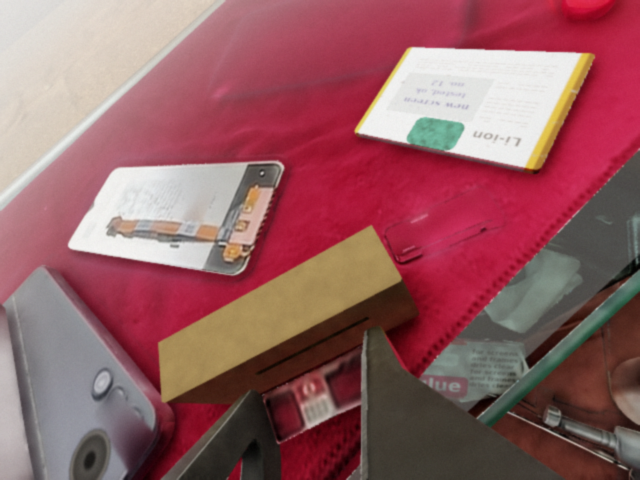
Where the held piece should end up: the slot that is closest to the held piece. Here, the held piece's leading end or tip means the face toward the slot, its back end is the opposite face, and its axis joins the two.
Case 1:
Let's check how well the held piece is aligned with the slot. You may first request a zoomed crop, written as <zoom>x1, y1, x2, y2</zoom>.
<zoom>180, 240, 420, 480</zoom>
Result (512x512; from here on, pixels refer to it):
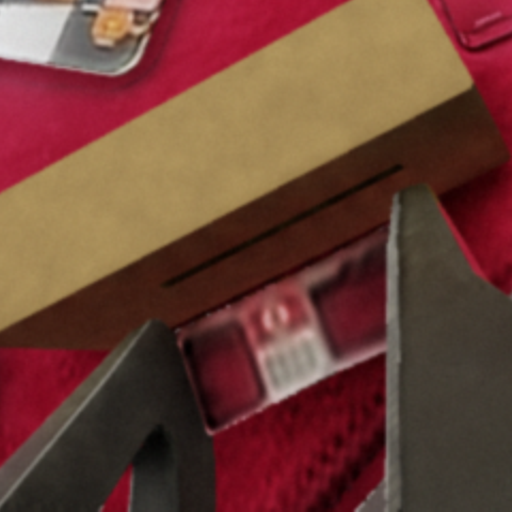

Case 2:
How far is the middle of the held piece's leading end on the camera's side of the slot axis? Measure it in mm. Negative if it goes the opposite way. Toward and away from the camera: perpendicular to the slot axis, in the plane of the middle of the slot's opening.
-0.2

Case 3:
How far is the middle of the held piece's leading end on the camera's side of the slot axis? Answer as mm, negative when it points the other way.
-0.2

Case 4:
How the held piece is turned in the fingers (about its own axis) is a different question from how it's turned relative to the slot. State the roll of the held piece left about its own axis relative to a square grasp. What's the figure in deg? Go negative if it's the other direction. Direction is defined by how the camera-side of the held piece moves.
-10

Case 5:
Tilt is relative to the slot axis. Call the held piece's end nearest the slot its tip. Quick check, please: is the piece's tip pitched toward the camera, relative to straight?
Yes

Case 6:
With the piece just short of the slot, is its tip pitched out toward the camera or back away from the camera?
Out toward the camera

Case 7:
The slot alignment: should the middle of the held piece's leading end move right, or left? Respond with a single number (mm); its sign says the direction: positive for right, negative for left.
-0.4

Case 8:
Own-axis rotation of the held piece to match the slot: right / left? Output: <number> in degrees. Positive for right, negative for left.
-9

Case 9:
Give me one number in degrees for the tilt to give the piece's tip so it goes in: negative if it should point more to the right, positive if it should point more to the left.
-4°

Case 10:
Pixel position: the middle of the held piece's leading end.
[295, 268]

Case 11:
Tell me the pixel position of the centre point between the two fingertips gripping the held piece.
[292, 285]

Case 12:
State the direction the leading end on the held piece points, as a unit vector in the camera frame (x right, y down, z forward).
[-0.40, -0.83, 0.39]

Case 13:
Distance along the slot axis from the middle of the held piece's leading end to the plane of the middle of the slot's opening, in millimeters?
6.6 mm

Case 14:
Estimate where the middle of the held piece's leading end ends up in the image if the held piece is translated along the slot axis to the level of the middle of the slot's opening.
[281, 227]
